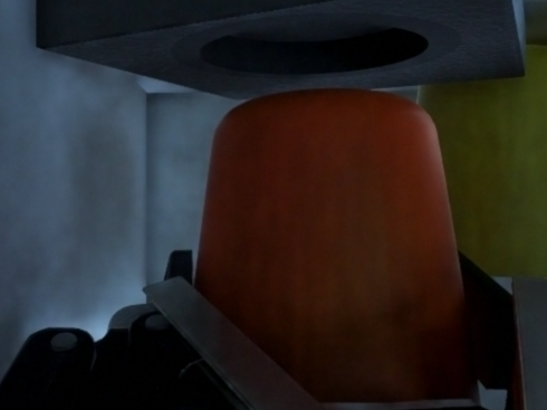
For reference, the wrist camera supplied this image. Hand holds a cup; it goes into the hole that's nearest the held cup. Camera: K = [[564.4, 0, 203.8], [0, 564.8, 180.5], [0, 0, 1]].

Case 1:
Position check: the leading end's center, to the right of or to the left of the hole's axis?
Right
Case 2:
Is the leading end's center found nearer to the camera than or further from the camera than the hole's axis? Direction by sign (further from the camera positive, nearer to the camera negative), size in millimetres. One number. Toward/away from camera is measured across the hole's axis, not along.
4
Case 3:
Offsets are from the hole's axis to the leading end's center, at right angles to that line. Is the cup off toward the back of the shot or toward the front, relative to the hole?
Toward the back
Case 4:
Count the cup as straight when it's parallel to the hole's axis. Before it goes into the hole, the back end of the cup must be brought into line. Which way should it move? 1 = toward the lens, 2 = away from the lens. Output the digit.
2
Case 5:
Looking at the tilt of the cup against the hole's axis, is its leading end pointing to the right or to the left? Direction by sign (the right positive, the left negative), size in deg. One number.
-1
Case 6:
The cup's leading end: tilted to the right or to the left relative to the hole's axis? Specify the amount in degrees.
1° left
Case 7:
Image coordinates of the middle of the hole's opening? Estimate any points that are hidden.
(309, 53)
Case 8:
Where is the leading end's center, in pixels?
(320, 106)
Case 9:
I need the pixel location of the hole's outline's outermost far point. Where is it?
(310, 74)
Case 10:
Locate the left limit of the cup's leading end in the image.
(233, 109)
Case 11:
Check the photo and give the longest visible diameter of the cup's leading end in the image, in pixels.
180
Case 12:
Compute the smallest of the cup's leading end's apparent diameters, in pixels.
39
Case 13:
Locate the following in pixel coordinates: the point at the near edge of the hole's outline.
(308, 23)
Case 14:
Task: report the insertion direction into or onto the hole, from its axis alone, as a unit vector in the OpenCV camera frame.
[0.00, -1.00, 0.00]
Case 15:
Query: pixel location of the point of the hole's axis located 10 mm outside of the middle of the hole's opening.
(309, 91)
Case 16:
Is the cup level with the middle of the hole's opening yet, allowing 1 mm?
No
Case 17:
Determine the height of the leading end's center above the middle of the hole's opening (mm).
14
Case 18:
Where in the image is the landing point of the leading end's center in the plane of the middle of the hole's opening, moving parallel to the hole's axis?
(320, 56)
